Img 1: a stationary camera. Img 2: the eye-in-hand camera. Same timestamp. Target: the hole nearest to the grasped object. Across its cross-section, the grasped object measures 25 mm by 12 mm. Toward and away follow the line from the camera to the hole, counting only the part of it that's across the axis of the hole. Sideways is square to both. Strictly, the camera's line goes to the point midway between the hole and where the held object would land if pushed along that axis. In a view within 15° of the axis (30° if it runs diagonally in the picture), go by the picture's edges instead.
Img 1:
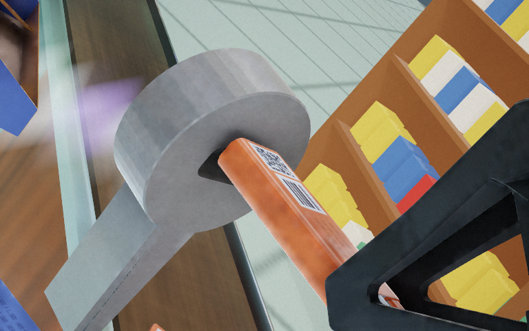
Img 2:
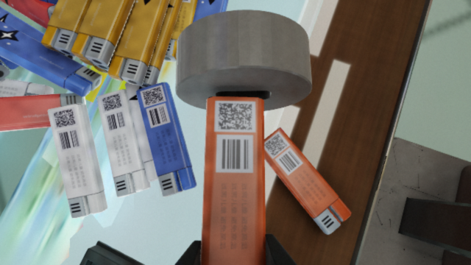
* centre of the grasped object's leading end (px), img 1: (248, 157)
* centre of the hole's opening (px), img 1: (231, 167)
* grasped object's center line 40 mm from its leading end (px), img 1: (316, 243)
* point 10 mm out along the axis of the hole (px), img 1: (246, 188)
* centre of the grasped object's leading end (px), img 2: (235, 101)
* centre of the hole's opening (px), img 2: (243, 95)
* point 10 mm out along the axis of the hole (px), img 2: (243, 115)
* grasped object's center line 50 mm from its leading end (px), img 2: (233, 219)
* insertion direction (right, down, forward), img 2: [-0.01, -0.98, 0.19]
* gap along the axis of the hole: 5.4 mm
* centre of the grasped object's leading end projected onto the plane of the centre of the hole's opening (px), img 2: (235, 89)
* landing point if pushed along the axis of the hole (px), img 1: (239, 146)
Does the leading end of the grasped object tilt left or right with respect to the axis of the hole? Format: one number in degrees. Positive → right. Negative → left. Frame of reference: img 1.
-1.7
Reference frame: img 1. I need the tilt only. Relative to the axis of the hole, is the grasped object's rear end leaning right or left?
right
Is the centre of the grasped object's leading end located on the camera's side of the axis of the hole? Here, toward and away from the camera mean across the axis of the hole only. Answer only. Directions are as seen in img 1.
yes
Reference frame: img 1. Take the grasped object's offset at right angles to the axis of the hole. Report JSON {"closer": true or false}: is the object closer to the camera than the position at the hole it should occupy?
{"closer": true}
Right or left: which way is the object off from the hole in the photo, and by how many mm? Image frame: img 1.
Right, 6.4 mm
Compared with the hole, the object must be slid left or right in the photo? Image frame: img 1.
Left
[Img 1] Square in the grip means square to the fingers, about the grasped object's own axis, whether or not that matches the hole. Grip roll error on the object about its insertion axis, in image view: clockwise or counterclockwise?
clockwise
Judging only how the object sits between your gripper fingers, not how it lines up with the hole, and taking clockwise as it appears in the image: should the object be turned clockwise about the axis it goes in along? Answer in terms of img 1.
No
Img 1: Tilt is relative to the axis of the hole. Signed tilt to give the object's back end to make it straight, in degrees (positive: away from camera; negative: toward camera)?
+2.3°
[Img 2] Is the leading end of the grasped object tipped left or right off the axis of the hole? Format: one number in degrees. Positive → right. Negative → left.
+1.4
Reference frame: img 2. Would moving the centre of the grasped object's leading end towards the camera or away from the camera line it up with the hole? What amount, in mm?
away, 8.6 mm
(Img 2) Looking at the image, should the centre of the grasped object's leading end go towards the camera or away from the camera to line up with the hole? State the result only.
away
